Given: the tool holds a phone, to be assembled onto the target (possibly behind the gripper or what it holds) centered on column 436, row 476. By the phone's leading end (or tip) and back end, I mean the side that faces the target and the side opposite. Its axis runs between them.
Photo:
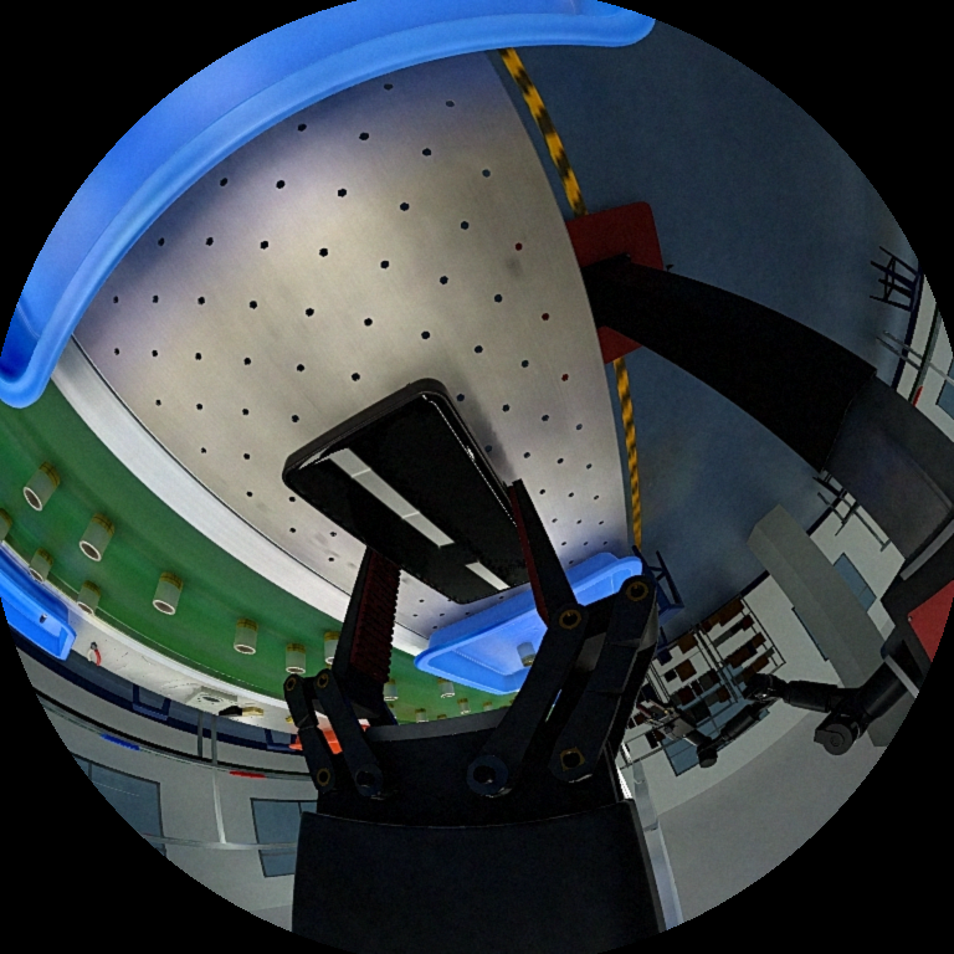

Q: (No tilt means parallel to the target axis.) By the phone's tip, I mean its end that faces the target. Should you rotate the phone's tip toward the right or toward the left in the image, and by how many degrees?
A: Toward the left, 6°

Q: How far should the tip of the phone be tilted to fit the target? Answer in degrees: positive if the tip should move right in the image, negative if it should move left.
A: -6°

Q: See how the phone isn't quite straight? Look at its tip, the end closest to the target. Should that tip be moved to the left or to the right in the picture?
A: Left

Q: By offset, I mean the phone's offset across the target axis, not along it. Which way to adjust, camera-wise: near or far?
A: Far.

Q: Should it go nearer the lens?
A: No

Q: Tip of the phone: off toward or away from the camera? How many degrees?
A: Toward, 7°

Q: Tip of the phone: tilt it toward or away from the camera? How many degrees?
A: Away, 7°

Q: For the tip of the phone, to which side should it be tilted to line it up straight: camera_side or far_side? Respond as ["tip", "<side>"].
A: ["tip", "far_side"]
